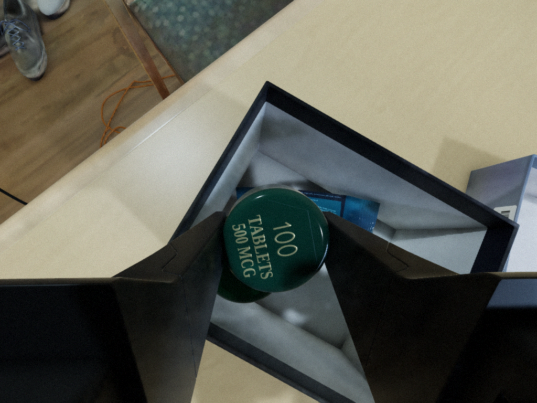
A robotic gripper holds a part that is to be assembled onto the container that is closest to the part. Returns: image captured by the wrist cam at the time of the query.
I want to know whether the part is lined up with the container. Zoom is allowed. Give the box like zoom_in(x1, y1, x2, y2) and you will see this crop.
zoom_in(140, 150, 390, 400)
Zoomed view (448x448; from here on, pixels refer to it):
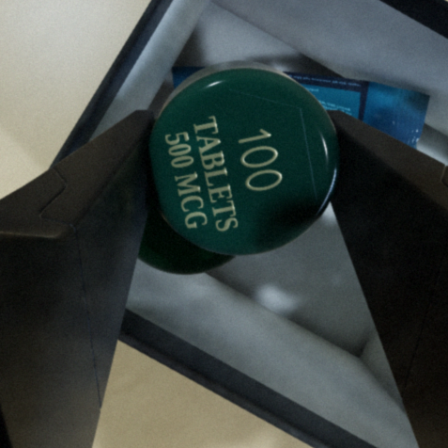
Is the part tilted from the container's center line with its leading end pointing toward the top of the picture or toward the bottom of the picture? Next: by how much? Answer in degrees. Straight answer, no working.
17° up
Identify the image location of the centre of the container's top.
(189, 200)
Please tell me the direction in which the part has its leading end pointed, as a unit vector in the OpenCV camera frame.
[-0.06, -0.18, 0.98]
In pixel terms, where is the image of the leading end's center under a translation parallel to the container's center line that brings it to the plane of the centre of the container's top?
(232, 143)
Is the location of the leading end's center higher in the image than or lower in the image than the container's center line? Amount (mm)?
15 mm higher
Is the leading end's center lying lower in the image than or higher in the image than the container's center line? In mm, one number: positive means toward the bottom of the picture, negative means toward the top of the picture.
-15
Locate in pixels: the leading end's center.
(238, 142)
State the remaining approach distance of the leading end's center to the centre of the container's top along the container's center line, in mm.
Hard to tell from nearly end-on: about 11 to 24 mm. A look from the side would help.
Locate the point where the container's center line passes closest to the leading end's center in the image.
(189, 207)
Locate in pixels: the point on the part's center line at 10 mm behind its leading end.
(241, 156)
